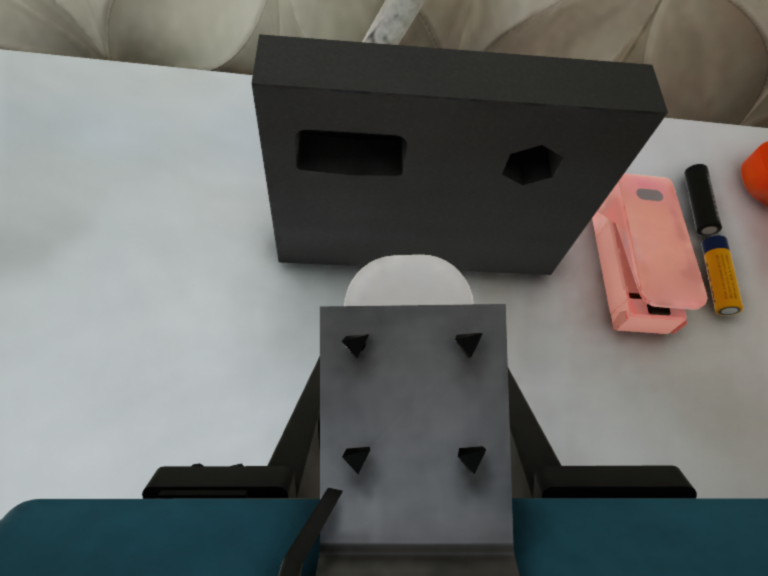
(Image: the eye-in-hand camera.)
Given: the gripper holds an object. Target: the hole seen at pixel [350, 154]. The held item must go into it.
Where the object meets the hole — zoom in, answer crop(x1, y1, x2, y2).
crop(180, 20, 560, 400)
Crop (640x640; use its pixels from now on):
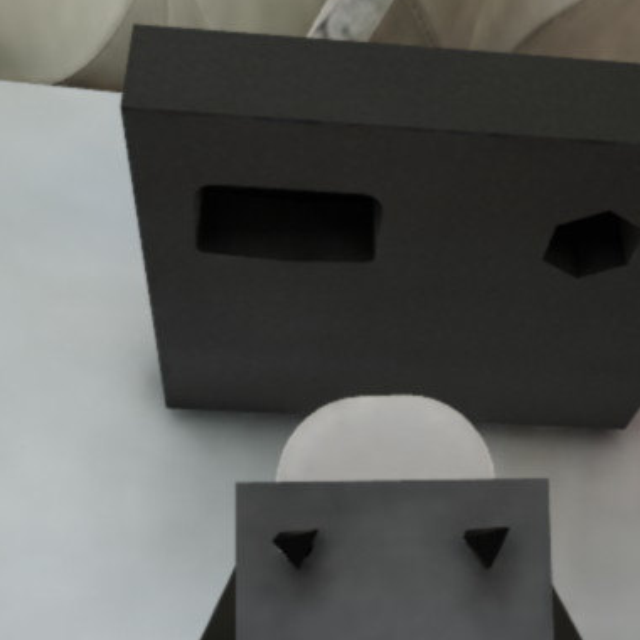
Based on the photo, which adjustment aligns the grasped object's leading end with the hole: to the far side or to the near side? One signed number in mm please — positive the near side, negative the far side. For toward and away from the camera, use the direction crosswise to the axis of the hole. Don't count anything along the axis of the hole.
-17
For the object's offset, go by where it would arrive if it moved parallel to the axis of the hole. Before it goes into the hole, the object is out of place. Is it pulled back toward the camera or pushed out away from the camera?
Pulled back
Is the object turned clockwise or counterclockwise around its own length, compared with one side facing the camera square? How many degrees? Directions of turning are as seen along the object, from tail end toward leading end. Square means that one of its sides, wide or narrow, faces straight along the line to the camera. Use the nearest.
counterclockwise, 2°
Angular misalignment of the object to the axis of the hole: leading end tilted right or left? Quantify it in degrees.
left, 1°
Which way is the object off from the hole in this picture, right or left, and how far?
Right, 22 mm
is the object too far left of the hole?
no
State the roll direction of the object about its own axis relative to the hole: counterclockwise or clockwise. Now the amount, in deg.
counterclockwise, 10°
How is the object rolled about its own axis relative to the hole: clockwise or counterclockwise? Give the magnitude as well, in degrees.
counterclockwise, 10°
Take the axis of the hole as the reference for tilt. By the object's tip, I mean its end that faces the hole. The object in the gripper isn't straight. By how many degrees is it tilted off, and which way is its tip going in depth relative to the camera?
15°, tip toward the camera
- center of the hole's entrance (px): [287, 227]
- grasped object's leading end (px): [383, 404]
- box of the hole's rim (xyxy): [193, 184, 382, 262]
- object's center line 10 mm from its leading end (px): [384, 453]
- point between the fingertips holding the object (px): [387, 607]
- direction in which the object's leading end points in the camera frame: [-0.01, -0.98, 0.22]
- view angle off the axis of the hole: 49°
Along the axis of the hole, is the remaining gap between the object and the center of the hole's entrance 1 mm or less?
no
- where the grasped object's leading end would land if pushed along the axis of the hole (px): [378, 178]
